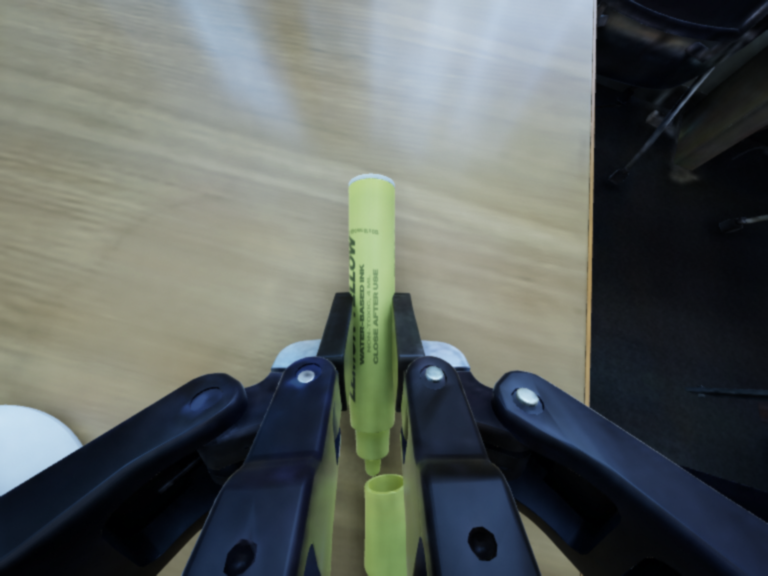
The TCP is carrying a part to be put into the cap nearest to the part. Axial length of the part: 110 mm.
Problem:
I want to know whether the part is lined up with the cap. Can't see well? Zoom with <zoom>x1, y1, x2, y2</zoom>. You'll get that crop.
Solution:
<zoom>320, 370, 440, 490</zoom>
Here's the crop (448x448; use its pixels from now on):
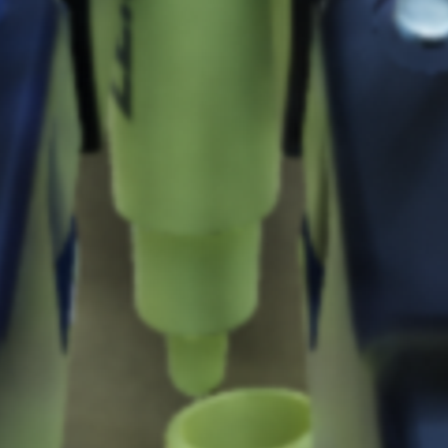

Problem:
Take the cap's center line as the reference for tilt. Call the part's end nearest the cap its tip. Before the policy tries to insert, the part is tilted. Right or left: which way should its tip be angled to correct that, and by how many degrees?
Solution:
Right, 3.7 degrees

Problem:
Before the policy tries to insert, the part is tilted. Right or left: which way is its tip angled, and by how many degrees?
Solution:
Left, 3.7 degrees

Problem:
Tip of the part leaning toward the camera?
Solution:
No
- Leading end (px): [197, 397]
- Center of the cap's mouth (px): [247, 422]
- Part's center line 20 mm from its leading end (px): [196, 187]
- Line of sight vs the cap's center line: 69.0°
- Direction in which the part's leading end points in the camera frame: [0.01, 1.00, -0.07]
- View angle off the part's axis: 57.5°
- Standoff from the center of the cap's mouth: 2 mm
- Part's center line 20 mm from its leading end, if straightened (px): [183, 174]
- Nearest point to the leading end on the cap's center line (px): [245, 393]
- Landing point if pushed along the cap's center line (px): [198, 427]
